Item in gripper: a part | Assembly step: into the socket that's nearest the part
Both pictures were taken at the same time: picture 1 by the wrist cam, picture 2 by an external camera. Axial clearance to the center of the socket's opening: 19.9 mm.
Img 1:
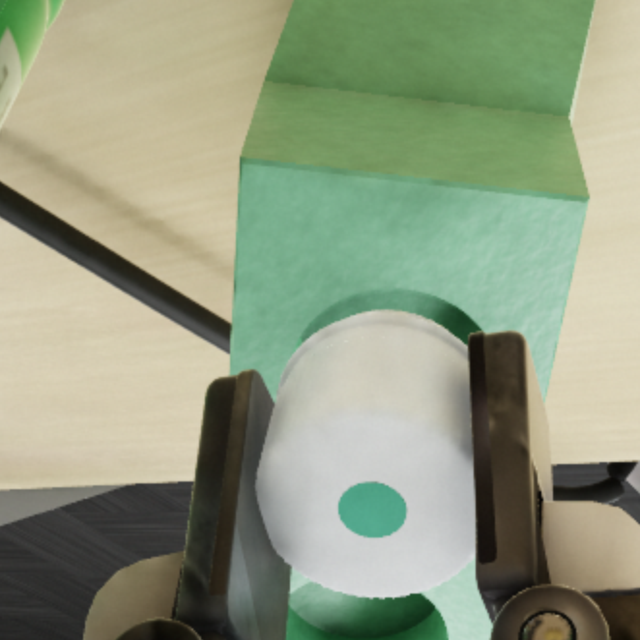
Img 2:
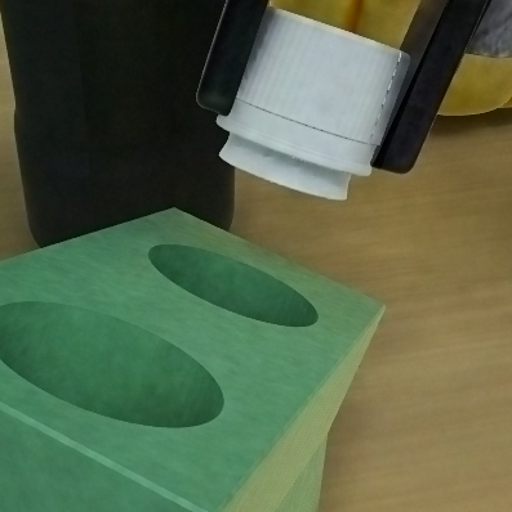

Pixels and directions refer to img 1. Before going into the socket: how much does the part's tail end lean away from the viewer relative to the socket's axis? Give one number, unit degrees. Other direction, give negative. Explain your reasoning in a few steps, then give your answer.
If it were straight, the part would be seen about 34° from end-on
It's seen about 32° from end-on
Its tail end leans 34 - 32 = 2° toward the viewer, so its leading end points away from the viewer
=> -2
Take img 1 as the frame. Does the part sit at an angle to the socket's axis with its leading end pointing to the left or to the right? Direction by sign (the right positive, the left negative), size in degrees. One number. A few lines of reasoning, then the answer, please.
Leading end at (389, 388)
20 mm back along its center line: (378, 469)
If it were straight, that would be at (385, 474)
The difference has a component of 7.8 px to the left
At about 7.73 px/mm, that's 7.8 / 7.73 = 1.0 mm
Its tail end leans asin(1.0 / 20) = 3° that way, so its leading end points to the right
=> 3
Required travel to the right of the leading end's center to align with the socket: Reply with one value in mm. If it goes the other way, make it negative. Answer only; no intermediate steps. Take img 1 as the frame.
0.6
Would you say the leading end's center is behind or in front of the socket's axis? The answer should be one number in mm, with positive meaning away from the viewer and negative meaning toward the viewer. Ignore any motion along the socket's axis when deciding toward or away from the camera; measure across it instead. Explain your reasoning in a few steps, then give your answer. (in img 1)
Img 1: leading end at (389, 388), socket at (393, 379)
Img 2: leading end at (282, 176), socket at (233, 283)
Let g be the gap along the axis, d the offset away from img 1's camera, and s the offset to the right in img 1
s ≈ -0.6 mm
In img 1 it looks 1.2 mm out along the axis: 0.55 g + 0.83 d = 1.2
In img 2 it looks 22.3 mm out along the axis: 0.96 g - 0.27 d - 0.03 s = 22.3
Solving: g = 19.9 mm, d = -11.7 mm
=> -11.7
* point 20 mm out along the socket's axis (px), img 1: (390, 454)
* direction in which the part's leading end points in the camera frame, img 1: [0.07, -0.51, 0.86]
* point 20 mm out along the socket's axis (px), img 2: (274, 184)
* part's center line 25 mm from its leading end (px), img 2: (328, 48)
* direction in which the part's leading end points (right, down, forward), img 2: [-0.31, 0.91, 0.27]
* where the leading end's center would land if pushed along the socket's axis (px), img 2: (244, 270)
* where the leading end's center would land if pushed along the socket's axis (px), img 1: (392, 317)
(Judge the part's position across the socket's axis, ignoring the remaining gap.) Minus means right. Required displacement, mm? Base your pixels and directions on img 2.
0.9 mm
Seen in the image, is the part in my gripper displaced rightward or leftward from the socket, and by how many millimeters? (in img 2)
Rightward, 0.9 mm
